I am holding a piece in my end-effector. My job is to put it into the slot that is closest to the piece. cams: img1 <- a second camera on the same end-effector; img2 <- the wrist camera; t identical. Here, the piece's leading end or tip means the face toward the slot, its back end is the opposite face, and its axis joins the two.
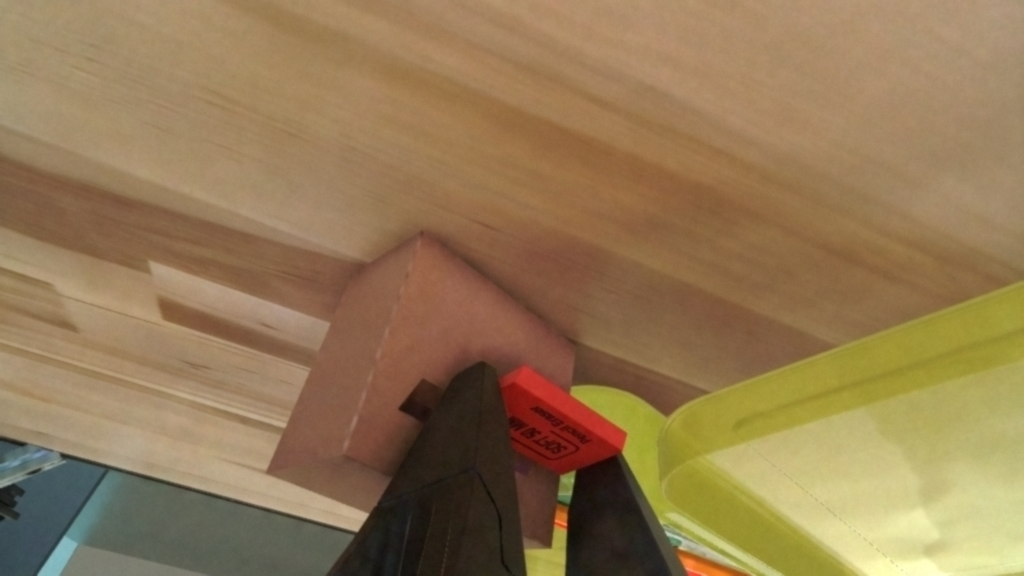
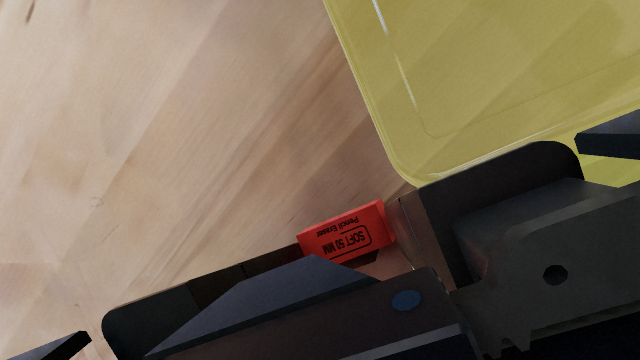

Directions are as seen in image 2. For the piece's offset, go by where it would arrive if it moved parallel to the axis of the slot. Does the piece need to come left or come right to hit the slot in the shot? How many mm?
Left, 11.3 mm
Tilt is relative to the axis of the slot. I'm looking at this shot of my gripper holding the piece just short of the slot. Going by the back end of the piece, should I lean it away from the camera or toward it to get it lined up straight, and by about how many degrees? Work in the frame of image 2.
Toward the camera, 11°
